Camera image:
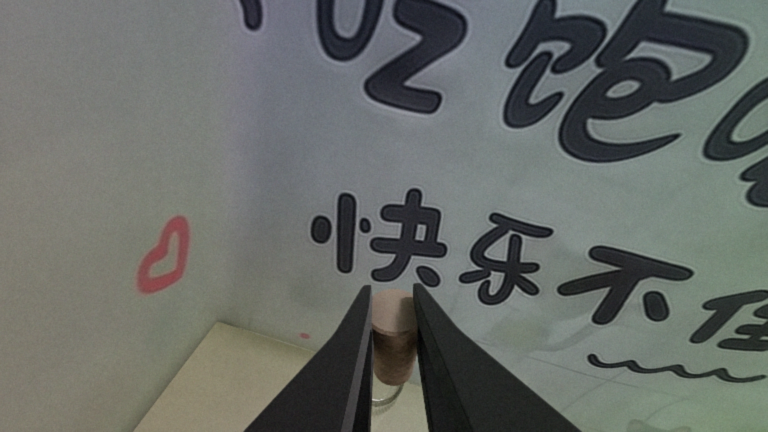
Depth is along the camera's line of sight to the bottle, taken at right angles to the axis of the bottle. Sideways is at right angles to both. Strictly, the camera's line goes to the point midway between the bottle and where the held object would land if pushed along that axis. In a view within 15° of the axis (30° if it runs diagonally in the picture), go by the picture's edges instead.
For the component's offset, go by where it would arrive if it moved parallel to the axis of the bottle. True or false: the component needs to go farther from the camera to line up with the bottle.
False
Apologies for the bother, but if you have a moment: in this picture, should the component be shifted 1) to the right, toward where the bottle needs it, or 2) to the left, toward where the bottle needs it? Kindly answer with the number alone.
2
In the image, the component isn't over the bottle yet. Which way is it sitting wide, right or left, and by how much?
Right, 6.4 mm
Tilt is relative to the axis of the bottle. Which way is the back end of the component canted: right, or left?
It's canted left.
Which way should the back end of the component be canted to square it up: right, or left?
It should be canted right.
